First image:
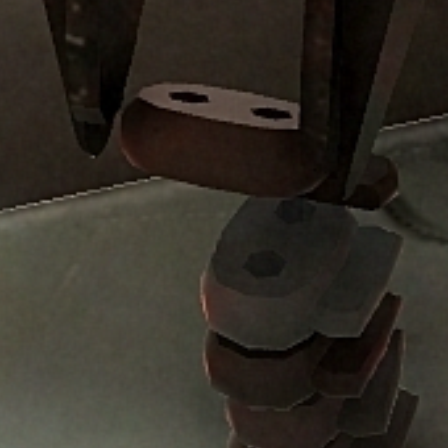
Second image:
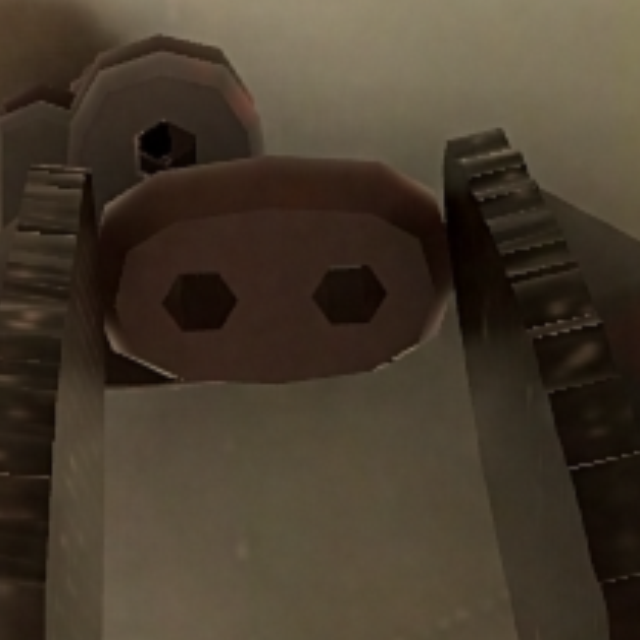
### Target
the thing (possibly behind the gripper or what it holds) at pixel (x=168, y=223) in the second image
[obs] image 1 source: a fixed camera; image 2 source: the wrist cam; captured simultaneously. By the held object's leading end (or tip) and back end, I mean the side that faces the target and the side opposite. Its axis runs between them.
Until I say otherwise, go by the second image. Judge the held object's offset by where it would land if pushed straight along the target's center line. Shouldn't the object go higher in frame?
Yes
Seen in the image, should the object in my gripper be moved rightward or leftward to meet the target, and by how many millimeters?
Leftward, 6.5 mm
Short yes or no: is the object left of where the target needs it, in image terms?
No
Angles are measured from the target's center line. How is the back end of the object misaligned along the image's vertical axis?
Tilted down
